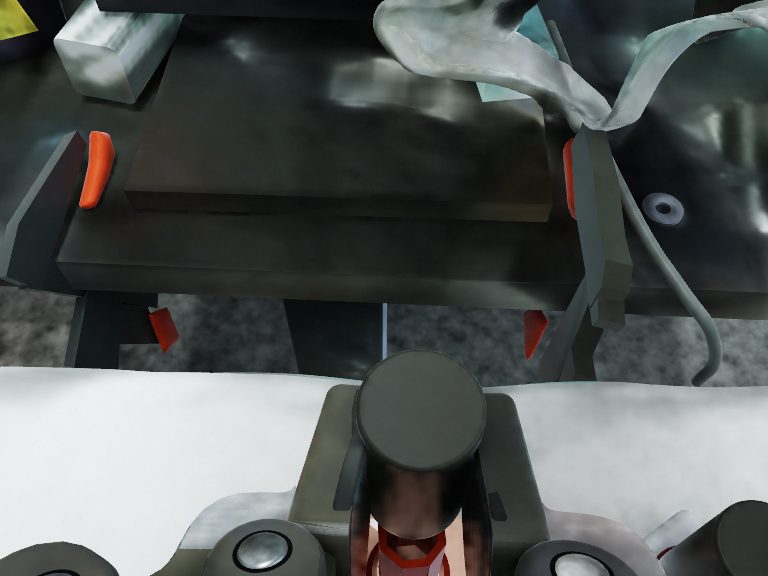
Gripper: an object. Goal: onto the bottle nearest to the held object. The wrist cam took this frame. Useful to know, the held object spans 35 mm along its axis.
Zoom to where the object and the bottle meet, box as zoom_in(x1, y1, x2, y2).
zoom_in(270, 296, 550, 576)
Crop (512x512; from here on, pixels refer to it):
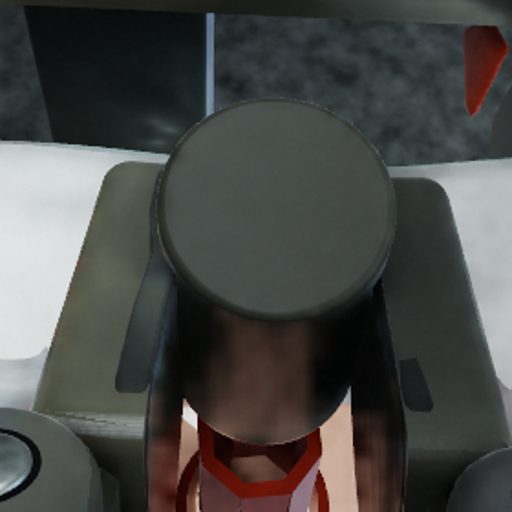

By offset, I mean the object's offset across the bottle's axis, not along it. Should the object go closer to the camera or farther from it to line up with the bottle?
Closer

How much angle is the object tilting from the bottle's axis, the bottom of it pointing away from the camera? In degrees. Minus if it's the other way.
1.0
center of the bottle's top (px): (259, 432)
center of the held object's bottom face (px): (263, 351)
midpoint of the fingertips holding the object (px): (270, 269)
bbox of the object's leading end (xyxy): [172, 264, 354, 445]
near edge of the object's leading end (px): (254, 445)
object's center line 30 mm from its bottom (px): (274, 226)
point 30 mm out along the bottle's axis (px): (269, 330)
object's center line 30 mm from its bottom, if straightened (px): (275, 219)
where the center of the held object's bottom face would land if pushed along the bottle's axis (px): (260, 389)
